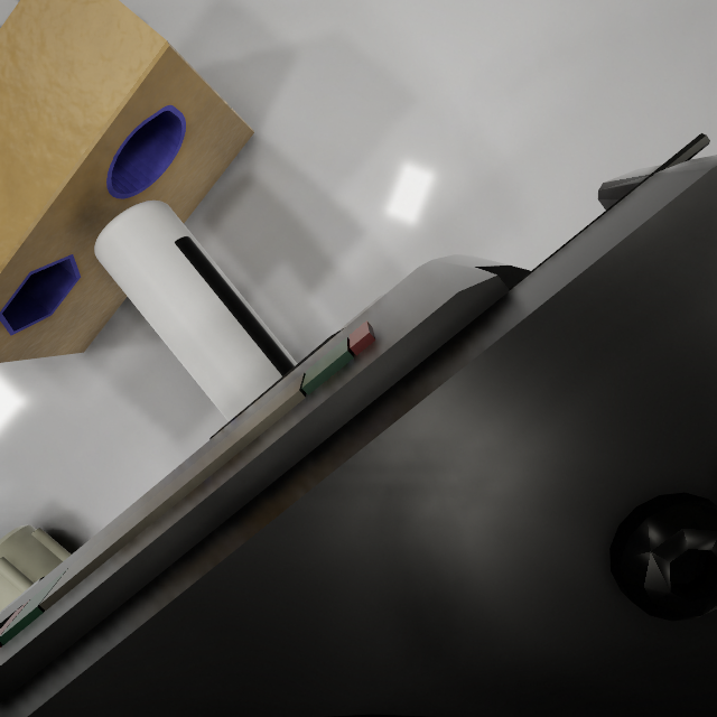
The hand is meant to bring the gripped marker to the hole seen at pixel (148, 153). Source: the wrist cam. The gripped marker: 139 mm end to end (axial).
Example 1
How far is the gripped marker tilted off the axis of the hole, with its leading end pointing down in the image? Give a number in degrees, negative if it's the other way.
-10
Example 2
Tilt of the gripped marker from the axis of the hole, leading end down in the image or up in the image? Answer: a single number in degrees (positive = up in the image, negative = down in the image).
10
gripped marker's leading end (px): [128, 226]
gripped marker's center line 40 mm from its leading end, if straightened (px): [286, 360]
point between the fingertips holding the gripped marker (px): [350, 482]
